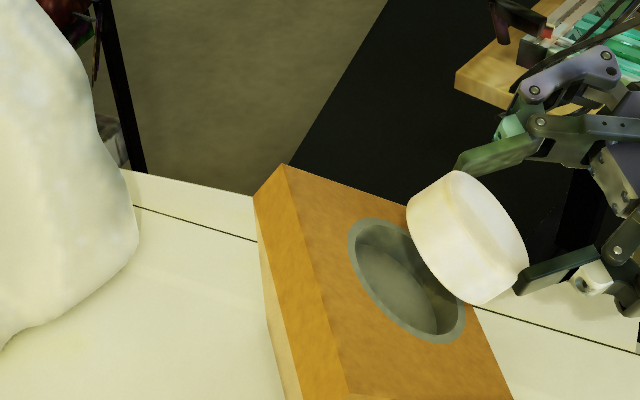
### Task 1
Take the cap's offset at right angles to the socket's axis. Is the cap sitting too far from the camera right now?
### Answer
Yes
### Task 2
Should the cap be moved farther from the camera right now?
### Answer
No
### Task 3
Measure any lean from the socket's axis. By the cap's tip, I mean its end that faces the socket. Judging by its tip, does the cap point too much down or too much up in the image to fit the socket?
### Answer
up
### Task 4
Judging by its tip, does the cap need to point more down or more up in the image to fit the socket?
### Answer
down
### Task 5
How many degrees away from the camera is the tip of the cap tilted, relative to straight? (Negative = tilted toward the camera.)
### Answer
-3°
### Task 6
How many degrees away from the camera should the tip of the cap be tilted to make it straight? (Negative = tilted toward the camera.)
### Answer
3°
